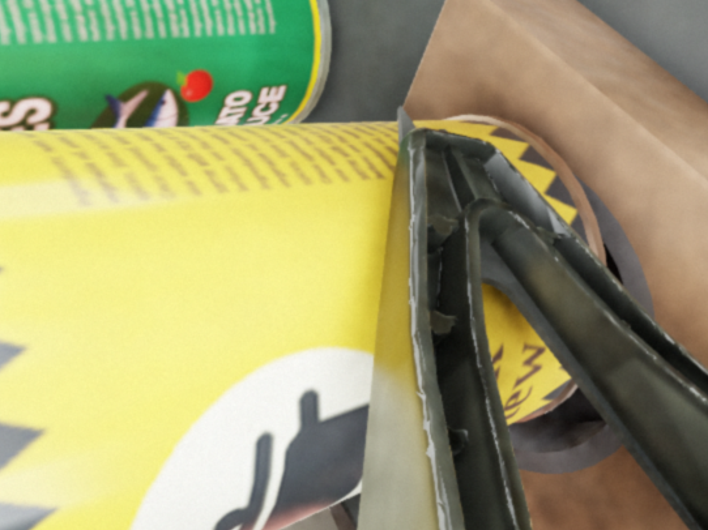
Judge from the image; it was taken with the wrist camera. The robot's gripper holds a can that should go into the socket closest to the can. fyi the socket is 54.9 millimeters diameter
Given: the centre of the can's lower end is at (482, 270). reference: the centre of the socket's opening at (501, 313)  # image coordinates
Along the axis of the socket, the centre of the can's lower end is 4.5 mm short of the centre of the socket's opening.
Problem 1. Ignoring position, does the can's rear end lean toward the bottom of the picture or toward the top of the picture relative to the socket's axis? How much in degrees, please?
6° up

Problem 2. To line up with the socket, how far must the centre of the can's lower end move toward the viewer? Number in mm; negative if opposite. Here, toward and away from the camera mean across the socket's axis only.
-4.4

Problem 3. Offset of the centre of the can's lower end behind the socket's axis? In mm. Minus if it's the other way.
-4.4

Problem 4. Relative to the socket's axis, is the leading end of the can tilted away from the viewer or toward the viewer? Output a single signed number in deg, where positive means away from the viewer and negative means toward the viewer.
0

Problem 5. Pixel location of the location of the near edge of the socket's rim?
(616, 265)

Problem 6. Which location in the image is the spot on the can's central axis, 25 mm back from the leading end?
(370, 296)

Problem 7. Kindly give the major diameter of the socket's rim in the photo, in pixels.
302

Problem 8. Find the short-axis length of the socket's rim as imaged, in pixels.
220

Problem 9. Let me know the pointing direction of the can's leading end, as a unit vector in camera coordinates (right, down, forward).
[0.67, -0.16, 0.72]

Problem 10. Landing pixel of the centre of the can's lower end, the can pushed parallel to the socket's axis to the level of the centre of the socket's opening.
(498, 264)

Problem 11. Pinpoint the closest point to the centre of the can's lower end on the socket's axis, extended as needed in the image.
(485, 320)

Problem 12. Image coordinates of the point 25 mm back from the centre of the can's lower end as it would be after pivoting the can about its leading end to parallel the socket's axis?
(377, 313)
